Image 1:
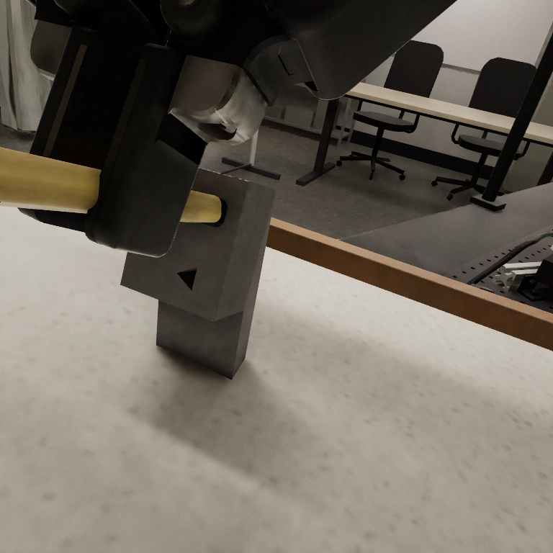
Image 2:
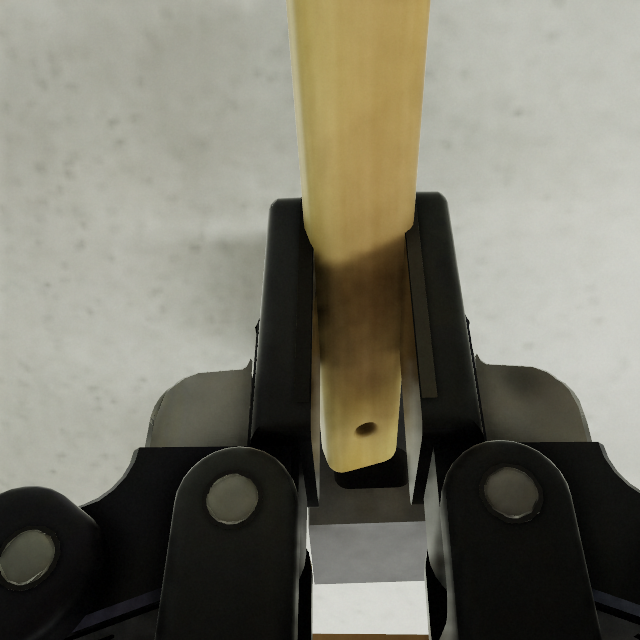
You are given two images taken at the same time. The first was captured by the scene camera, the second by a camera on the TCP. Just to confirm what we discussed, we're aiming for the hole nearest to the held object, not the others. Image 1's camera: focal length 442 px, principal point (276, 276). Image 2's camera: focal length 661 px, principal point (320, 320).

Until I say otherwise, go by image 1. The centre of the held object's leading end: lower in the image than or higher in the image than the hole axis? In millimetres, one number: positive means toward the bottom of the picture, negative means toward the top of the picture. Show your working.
Leading end at (204, 209), hole at (205, 209)
Gap along the axis ≈ 4.7 mm
Pushed straight in, it lands at (212, 210)
Its miss has a component of 0.6 px toward the bottom of the picture
Scale that way ≈ 3.27 px/mm
Offset = 0.6 / 3.27 = 0.2 mm
=> 0.2
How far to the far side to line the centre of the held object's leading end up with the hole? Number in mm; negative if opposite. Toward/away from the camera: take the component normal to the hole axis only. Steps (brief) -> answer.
Image 1: leading end at (204, 209), hole at (205, 209)
Image 2: leading end at (359, 454), hole at (371, 467)
Let g be the gap along the axis, d the offset away from image 1's camera, and s the offset downward in image 1
s ≈ 0.2 mm
In image 1 it looks 0.1 mm out along the axis: 0.48 g + 0.88 d = 0.1
In image 2 it looks -2.4 mm across the axis (right is positive): 0.97 d - 0.23 s = -2.4
Solving: g = 4.7 mm, d = -2.4 mm
=> 2.4
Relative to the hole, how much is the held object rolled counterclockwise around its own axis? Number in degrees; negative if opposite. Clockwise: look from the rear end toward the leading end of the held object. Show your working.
Across its leading end, its midline runs from (204, 222) to (204, 197)
Matched to the hole, that would run from (201, 221) to (207, 197)
So it's rolled about 15° counterclockwise
=> 15
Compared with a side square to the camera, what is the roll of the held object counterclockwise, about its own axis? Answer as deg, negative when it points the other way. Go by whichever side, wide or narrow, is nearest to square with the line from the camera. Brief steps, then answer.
Across its leading end, its midline runs from (204, 222) to (204, 197)
Square to the camera, that would run from (203, 221) to (206, 197)
So it's rolled about 8° counterclockwise
=> 8
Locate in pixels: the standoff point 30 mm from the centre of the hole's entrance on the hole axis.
(146, 200)
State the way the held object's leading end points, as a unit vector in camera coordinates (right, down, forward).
[0.32, -0.07, 0.94]
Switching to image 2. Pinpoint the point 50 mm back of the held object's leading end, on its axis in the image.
(358, 242)
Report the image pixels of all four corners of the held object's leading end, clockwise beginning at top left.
(322, 447), (383, 431), (396, 462), (333, 479)
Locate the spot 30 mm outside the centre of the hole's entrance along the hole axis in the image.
(374, 362)
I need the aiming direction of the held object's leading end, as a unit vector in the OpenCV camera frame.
[0.04, 0.71, 0.70]
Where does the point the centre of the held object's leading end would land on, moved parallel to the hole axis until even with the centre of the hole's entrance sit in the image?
(359, 468)
